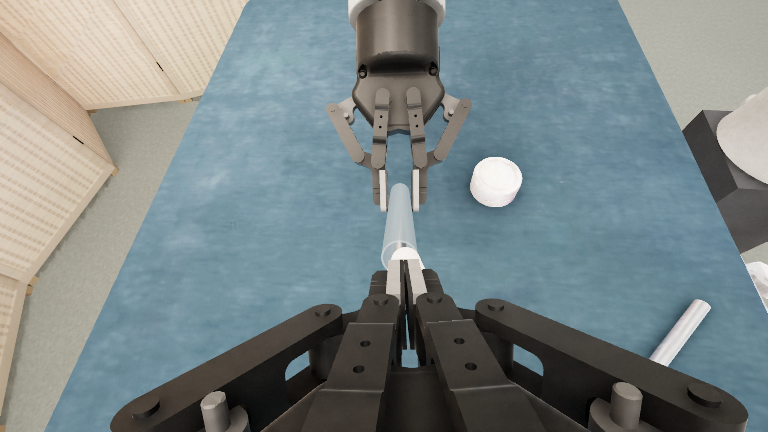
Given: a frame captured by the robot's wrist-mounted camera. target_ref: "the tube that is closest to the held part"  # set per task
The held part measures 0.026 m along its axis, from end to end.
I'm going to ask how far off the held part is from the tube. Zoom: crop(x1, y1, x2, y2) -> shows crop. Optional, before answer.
crop(340, 200, 440, 300)
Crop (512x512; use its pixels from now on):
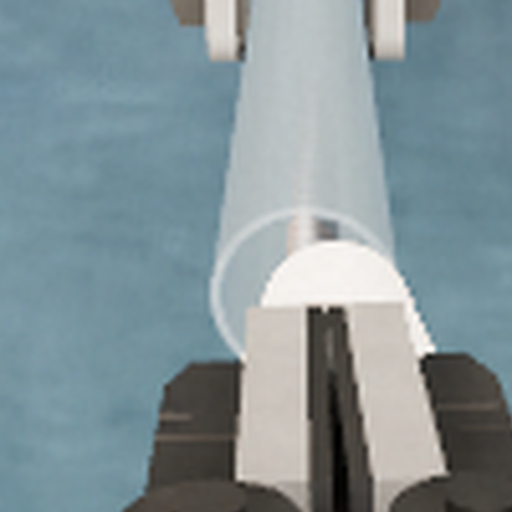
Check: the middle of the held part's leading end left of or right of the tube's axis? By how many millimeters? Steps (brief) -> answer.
Leading end at (335, 306), tube at (305, 297)
Gap along the axis ≈ 10.6 mm
Pushed straight in, it lands at (333, 270)
Its miss has a component of 29.5 px right
Scale that way ≈ 9.02 px/mm
Offset = 29.5 / 9.02 = 3.3 mm
Answer: Right, 3.3 mm
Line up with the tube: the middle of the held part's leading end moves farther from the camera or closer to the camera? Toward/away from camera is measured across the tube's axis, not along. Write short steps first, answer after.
Leading end at (335, 306), tube at (305, 297)
Gap along the axis ≈ 10.6 mm
Pushed straight in, it lands at (333, 270)
Its miss has a component of 26.0 px closer to the camera
Scale that way ≈ 8.45 px/mm
Offset = 26.0 / 8.45 = 3.1 mm
Answer: Farther
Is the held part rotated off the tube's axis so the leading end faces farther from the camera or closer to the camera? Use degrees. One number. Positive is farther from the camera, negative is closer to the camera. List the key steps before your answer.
Leading end at (335, 306)
10 mm back along its center line: (337, 347)
If it were straight, that would be at (338, 345)
The difference has a component of 2.8 px farther from the camera
At about 9.35 px/mm, that's 2.8 / 9.35 = 0.3 mm
Its tail end leans asin(0.3 / 10) = 2° that way, so its leading end points closer to the camera
Answer: -2
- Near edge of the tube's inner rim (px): (302, 217)
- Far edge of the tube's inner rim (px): (307, 375)
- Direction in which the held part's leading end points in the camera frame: [0.04, -0.28, 0.96]
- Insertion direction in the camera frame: [0.04, -0.25, 0.97]
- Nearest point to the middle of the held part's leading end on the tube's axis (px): (305, 334)
